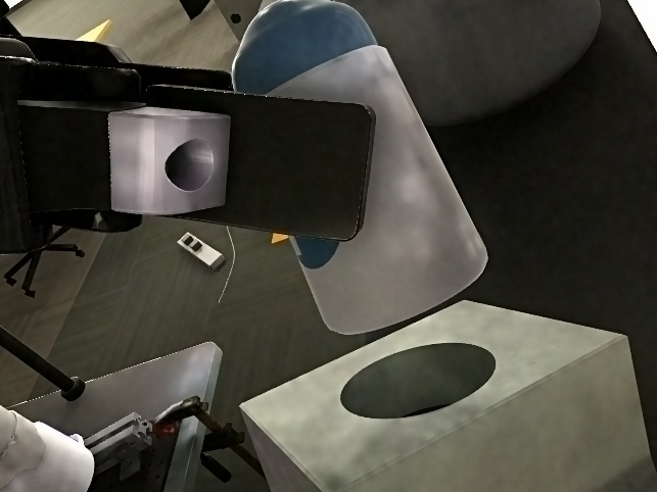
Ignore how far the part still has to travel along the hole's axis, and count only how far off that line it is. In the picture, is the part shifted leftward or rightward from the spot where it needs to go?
It's shifted rightward.
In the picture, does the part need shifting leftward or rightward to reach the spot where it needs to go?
It needs shifting leftward.
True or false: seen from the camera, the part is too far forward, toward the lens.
True
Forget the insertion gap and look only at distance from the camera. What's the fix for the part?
Move it away from the camera.
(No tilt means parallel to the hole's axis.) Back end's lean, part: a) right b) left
b
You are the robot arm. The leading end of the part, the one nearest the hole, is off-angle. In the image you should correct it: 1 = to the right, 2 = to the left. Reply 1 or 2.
2
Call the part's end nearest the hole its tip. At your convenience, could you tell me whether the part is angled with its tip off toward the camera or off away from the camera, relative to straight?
Toward
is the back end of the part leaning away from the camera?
yes
